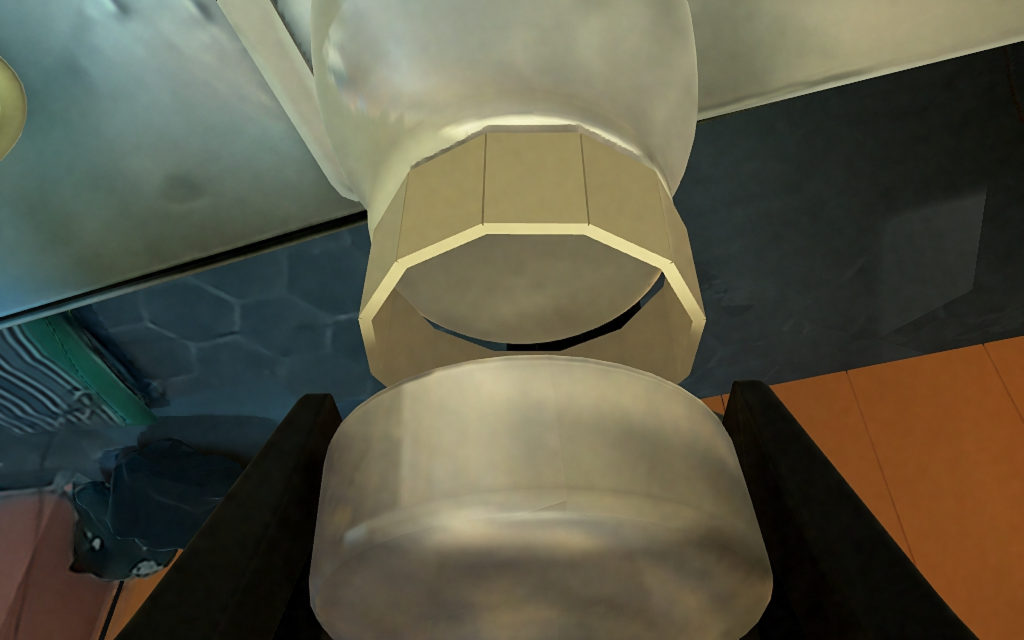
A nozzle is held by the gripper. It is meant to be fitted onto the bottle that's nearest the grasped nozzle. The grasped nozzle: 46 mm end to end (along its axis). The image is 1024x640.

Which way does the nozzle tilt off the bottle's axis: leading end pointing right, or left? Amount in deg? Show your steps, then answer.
Leading end at (528, 469)
10 mm back along its center line: (528, 555)
If it were straight, that would be at (529, 556)
The difference has a component of 1.4 px left
At about 9.84 px/mm, that's 1.4 / 9.84 = 0.1 mm
Its rear end leans asin(0.1 / 10) = 1° that way, so its leading end points right
Answer: right, 1 deg

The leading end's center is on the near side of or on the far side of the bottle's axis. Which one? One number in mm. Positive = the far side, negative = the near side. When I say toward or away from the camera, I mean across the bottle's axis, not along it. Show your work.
Leading end at (528, 469), bottle at (531, 347)
Gap along the axis ≈ 12.1 mm
Pushed straight on, it lands at (527, 380)
Its miss has a component of 32.8 px to the far side
Scale that way ≈ 5.17 px/mm
Offset = 32.8 / 5.17 = 6.3 mm
Answer: 6.3

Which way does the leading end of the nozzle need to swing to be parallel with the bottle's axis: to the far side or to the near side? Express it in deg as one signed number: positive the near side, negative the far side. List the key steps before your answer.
If it were straight, the nozzle would be seen about 60° from end-on
It's seen about 60° from end-on
Its rear end leans 60 - 60 = 0°
Answer: 0
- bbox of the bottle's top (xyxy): [360, 222, 702, 437]
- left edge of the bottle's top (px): (362, 350)
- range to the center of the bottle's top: 8.7 cm
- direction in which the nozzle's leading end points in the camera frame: [0.02, -0.75, 0.66]
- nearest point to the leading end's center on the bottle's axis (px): (533, 438)
